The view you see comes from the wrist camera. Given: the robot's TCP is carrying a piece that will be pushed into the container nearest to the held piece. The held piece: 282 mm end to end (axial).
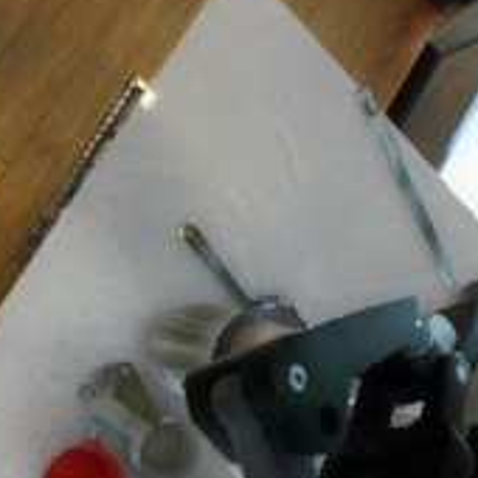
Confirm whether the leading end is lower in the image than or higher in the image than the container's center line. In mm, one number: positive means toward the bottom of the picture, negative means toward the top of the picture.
-6.6
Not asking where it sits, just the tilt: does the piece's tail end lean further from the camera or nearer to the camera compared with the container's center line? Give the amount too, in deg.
Nearer, 5.8°
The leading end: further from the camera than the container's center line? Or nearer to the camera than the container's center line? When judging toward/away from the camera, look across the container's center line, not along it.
Nearer
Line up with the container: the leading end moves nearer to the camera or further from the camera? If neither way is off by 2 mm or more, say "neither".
Further
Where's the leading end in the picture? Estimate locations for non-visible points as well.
(260, 353)
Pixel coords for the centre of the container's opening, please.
(266, 365)
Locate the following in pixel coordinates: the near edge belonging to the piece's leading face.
(230, 347)
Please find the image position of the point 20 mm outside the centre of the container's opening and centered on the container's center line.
(282, 368)
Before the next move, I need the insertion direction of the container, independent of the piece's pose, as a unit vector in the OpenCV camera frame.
[-0.42, -0.10, 0.90]
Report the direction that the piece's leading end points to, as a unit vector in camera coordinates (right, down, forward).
[-0.34, -0.06, 0.94]
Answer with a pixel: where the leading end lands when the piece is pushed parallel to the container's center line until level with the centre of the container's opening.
(257, 353)
